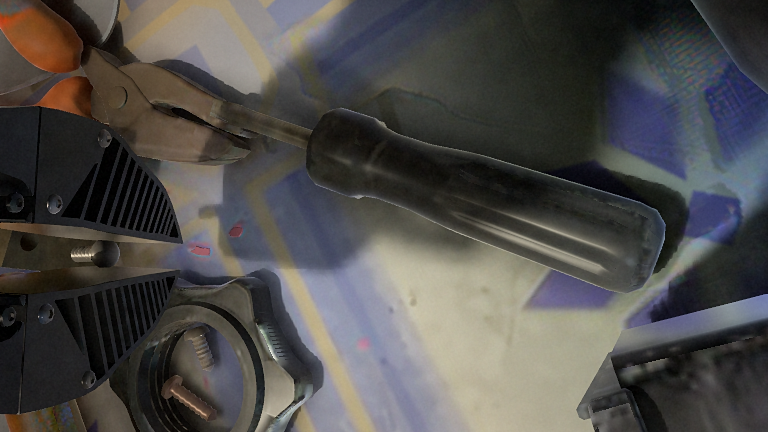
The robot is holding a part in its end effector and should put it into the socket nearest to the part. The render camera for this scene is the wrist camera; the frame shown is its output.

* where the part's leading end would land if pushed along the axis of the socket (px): (27, 239)
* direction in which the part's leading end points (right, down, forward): [-0.86, 0.05, 0.51]
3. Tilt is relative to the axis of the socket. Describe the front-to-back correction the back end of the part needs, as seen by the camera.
Leaning away from the camera
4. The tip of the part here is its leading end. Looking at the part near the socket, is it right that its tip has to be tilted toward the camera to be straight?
Yes
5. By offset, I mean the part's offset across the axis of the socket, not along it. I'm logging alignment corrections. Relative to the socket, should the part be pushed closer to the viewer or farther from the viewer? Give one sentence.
It should be pushed farther from the viewer.
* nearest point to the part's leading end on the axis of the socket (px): (76, 255)
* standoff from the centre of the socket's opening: 19.2 mm
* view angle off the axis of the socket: 41°
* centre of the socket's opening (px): (29, 241)
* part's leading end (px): (73, 254)
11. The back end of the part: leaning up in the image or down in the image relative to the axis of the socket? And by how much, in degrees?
up, 11°
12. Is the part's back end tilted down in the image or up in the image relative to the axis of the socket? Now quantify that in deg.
up, 11°
